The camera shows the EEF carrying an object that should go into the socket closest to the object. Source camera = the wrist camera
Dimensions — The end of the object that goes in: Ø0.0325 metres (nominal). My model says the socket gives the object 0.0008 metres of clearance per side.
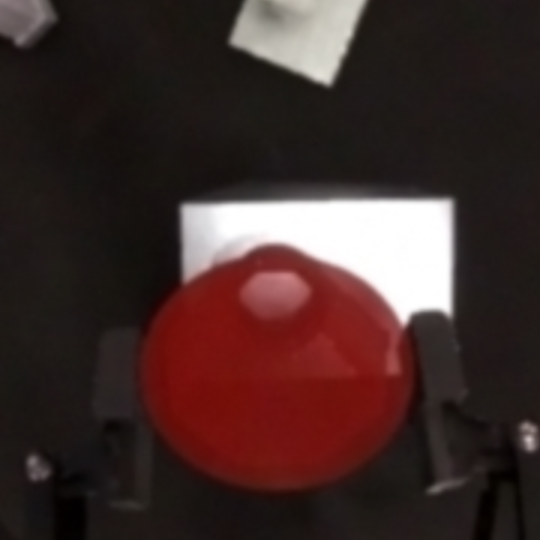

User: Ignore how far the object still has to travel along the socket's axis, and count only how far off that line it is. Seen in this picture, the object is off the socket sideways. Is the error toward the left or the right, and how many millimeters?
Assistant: Toward the right, 3 mm
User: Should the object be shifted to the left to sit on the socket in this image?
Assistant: Yes
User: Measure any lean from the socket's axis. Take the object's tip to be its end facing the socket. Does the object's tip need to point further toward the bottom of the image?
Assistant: Yes
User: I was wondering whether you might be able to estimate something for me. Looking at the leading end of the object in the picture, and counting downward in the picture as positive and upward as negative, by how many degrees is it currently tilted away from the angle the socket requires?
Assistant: -6°
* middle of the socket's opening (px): [265, 286]
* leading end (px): [275, 287]
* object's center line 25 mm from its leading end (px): [276, 318]
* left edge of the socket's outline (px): [206, 286]
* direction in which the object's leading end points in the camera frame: [-0.02, -0.07, 1.00]
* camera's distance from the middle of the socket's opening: 16.4 cm
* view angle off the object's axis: 18°
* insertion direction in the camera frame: [-0.02, 0.03, 1.00]
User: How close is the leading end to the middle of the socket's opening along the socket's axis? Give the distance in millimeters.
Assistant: Unclear from nearly end-on: roughly 0 to 15 mm. A look from the side would settle it.
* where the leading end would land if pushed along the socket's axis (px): [275, 286]
